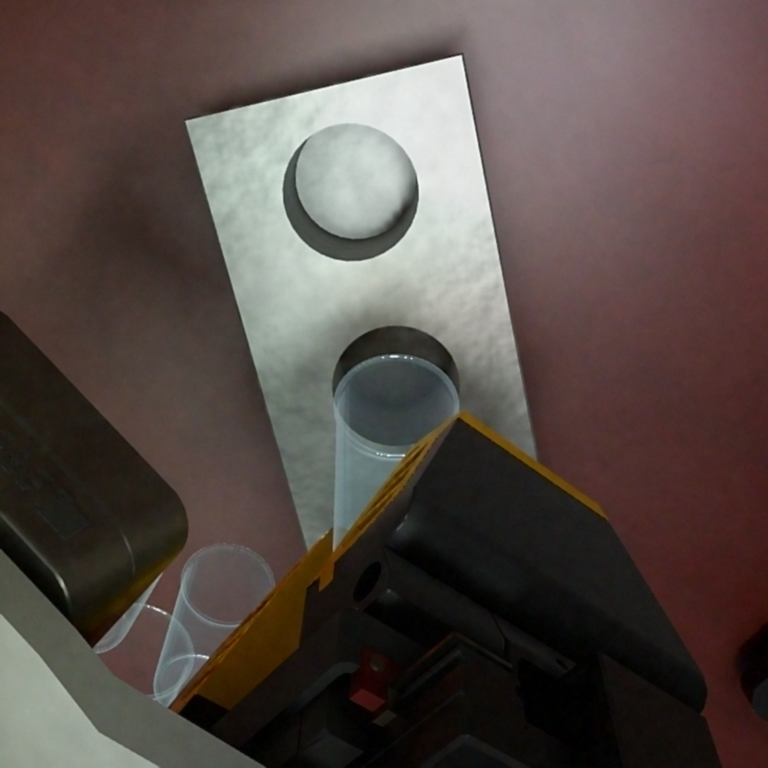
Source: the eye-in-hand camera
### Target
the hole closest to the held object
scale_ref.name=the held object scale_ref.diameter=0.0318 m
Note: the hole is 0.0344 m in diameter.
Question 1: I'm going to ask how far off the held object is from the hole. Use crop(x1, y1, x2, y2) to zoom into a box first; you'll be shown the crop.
crop(280, 310, 530, 560)
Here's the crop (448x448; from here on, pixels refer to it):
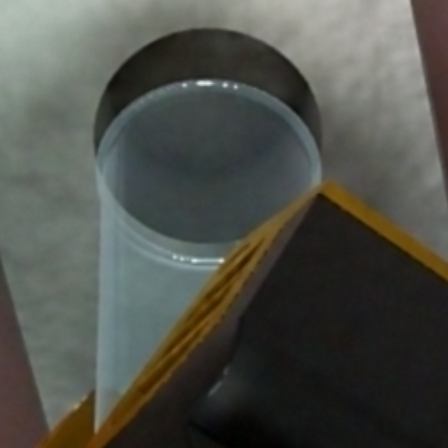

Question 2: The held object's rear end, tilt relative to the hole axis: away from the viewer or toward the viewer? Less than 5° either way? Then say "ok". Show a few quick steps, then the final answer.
Leading end at x=208, y=173
20 mm back along its center line: x=205, y=260
If it were straight, that would be at x=208, y=227
The difference has a component of 33.9 px away from the viewer
At about 7.06 px/mm, that's 33.9 / 7.06 = 4.8 mm
Its rear end leans asin(4.8 / 20) = 14° that way, so its leading end points toward the viewer
So: away

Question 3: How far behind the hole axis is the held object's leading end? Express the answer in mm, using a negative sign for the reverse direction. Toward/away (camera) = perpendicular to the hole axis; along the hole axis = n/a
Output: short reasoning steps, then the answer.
Leading end at x=208, y=173, hole at x=207, y=138
Gap along the axis ≈ 15.5 mm
Pushed straight in, it lands at x=208, y=137
Its miss has a component of 1.1 px toward the viewer
Scale that way ≈ 6.27 px/mm
Offset = 1.1 / 6.27 = 0.2 mm
So: -0.2
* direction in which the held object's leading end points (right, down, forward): [0.03, -0.55, 0.84]
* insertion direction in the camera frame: [0.01, -0.33, 0.94]
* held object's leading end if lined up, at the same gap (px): x=208, y=174
